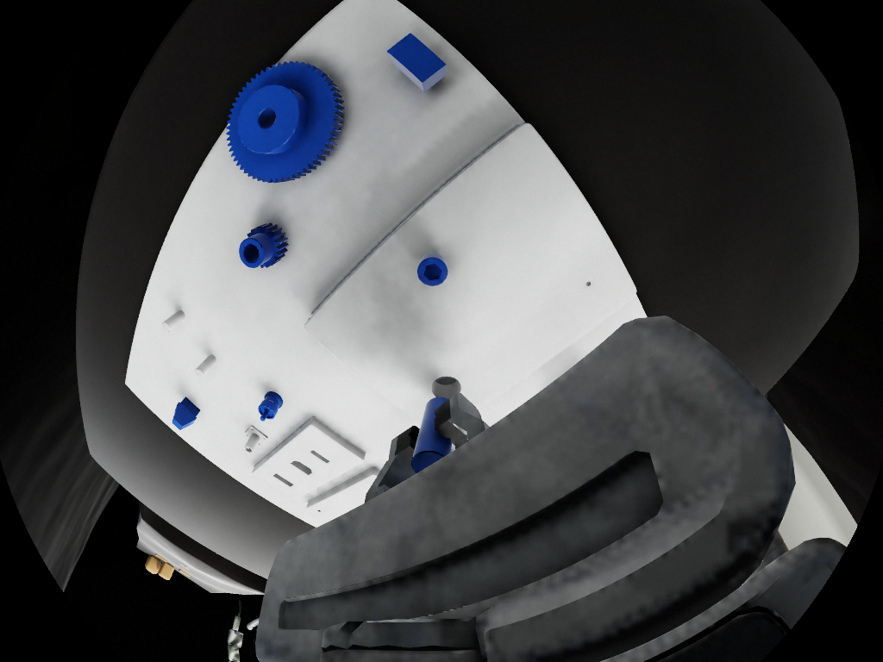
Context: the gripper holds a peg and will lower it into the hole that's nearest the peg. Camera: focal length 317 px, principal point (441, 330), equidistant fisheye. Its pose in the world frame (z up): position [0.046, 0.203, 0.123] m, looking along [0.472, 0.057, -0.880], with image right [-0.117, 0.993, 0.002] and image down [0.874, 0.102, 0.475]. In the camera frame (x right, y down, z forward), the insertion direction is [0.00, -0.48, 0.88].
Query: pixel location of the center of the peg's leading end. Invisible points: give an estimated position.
(440, 409)
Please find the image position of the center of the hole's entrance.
(446, 388)
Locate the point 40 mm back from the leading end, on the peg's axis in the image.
(432, 453)
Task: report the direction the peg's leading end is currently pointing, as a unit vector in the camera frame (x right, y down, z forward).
[0.08, -0.27, 0.96]
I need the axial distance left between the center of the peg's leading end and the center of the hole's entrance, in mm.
10.8 mm
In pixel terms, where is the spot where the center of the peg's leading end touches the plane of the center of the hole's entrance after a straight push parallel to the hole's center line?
(440, 396)
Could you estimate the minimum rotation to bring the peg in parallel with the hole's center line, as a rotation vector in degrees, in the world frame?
[-6, 12, 0]
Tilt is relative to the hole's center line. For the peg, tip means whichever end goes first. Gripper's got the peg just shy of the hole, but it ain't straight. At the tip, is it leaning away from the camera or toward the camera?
Away
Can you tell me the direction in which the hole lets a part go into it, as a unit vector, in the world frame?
[0.00, 0.00, -1.00]
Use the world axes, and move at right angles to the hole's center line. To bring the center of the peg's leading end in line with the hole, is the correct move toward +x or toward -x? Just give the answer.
-x
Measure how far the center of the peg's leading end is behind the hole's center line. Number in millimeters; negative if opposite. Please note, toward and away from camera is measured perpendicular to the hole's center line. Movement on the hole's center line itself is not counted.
6.4
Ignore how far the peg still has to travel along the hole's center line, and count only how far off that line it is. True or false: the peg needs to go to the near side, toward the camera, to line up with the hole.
True
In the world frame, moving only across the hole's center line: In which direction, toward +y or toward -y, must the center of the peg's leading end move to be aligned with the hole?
+y
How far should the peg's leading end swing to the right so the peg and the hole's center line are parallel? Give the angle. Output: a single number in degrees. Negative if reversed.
-5
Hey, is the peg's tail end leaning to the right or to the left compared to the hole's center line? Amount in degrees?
Left, 5 degrees
